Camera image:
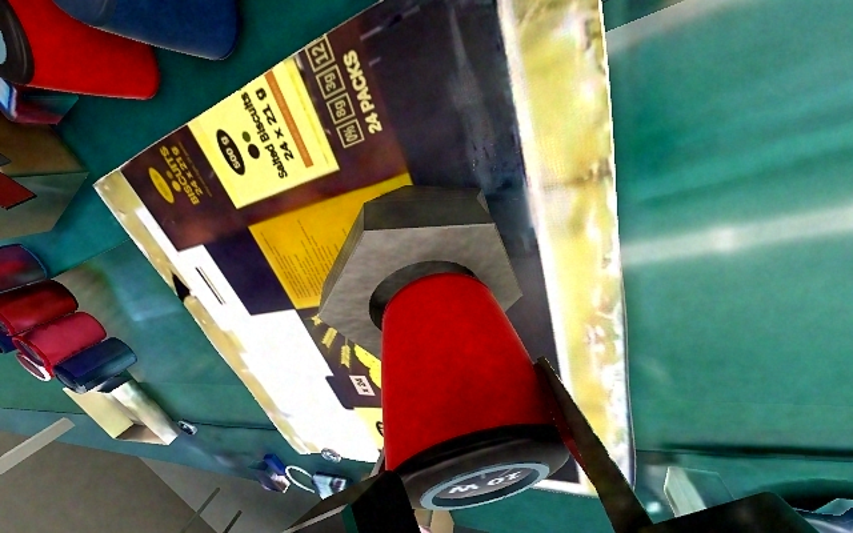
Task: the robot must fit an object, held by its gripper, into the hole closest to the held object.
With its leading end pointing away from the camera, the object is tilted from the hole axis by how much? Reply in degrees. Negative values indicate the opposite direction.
+3

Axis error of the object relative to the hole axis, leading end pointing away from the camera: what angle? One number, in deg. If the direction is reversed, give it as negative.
+3

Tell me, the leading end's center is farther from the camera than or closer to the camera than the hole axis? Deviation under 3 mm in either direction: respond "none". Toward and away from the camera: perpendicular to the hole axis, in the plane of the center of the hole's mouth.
none

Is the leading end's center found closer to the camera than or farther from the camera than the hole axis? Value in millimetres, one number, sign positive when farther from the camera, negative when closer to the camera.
+1.2

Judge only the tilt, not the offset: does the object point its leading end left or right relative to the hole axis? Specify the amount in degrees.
1° right
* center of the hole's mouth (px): [427, 305]
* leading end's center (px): [439, 316]
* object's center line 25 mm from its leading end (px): [448, 348]
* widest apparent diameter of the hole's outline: 116 px
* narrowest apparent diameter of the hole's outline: 77 px
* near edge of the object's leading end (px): [429, 273]
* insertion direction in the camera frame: [-0.18, -0.63, 0.75]
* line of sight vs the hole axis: 50°
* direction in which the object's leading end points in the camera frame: [-0.16, -0.59, 0.79]
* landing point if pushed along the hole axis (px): [436, 304]
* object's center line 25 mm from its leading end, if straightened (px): [448, 349]
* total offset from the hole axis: 6.3 mm
